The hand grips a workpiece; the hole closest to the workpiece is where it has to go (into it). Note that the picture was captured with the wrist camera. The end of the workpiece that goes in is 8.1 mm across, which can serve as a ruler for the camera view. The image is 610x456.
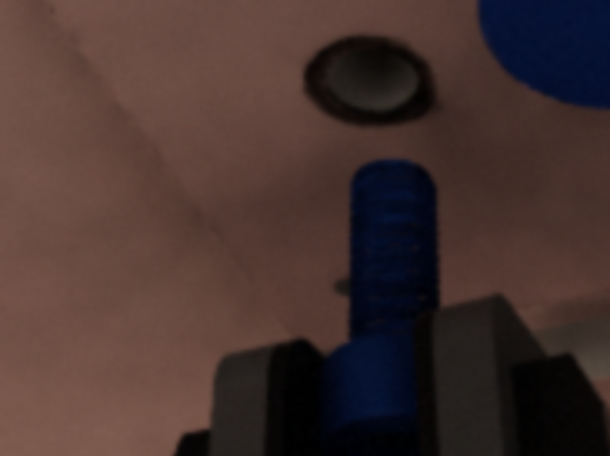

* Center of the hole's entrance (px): [372, 83]
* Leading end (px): [393, 184]
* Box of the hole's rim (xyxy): [326, 49, 418, 115]
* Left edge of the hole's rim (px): [325, 81]
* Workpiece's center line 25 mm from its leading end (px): [395, 420]
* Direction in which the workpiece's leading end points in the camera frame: [0.00, -0.75, 0.66]
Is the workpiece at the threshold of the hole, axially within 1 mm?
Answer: No
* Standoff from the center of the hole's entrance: 6.8 mm
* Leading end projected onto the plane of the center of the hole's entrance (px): [395, 132]
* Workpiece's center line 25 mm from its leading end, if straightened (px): [385, 411]
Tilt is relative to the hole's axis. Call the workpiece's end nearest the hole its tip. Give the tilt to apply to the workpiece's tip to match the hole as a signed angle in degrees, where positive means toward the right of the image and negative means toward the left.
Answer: +2°
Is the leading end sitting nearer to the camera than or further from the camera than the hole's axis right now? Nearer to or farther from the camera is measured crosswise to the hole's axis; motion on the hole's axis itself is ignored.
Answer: Further
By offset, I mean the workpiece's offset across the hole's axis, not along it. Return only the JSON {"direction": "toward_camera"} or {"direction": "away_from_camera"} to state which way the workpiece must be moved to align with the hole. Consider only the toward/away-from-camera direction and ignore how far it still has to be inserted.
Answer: {"direction": "toward_camera"}
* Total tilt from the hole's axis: 4°
